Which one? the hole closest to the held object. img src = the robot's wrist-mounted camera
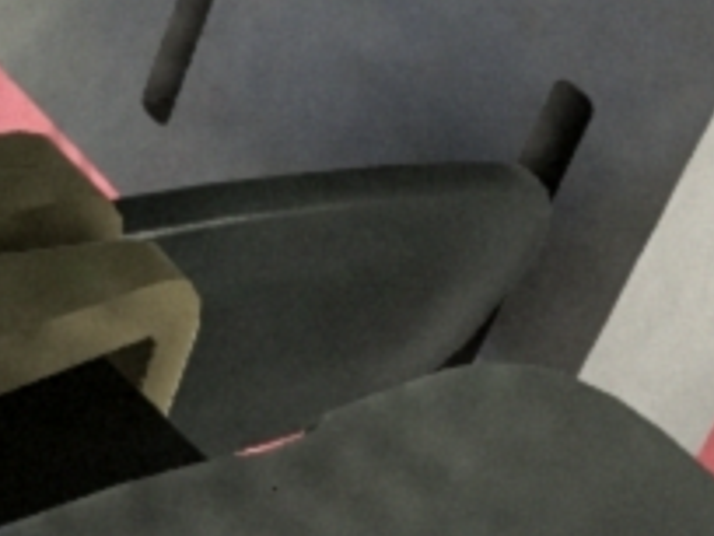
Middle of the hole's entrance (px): (501, 250)
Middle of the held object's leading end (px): (498, 280)
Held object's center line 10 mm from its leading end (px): (362, 306)
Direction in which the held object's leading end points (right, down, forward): [0.70, -0.09, 0.70]
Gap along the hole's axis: 1.4 mm
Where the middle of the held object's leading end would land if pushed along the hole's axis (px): (516, 277)

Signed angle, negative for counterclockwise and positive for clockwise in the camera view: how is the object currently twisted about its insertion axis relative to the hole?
12.1°

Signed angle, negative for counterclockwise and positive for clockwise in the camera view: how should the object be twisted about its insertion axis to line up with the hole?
-12.1°

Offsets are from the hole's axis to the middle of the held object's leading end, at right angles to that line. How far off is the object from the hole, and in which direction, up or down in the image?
1.5 mm down

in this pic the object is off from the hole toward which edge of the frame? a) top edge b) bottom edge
b

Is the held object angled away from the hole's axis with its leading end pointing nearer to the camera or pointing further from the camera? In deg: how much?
Further, 0.8 degrees

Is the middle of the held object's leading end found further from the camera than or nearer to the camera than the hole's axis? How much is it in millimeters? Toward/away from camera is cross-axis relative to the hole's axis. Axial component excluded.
Nearer, 0.7 mm

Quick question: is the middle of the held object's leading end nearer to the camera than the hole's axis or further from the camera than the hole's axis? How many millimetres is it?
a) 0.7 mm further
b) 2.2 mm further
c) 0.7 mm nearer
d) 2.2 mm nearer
c
